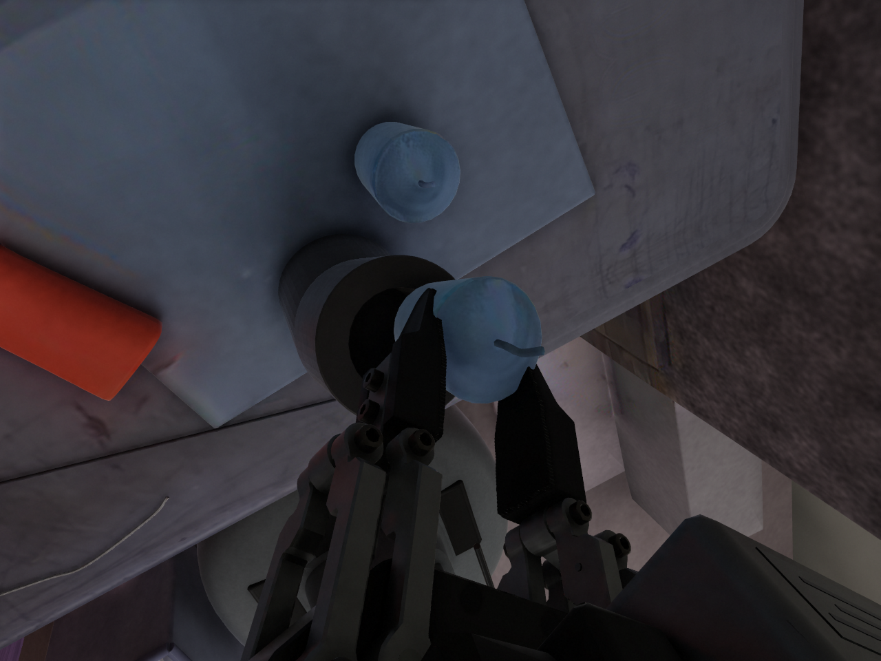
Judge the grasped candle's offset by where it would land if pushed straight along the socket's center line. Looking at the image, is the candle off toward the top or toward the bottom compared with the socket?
It's off toward the top of the image.
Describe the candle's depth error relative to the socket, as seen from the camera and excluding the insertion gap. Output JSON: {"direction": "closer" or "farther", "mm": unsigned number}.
{"direction": "farther", "mm": 10.2}
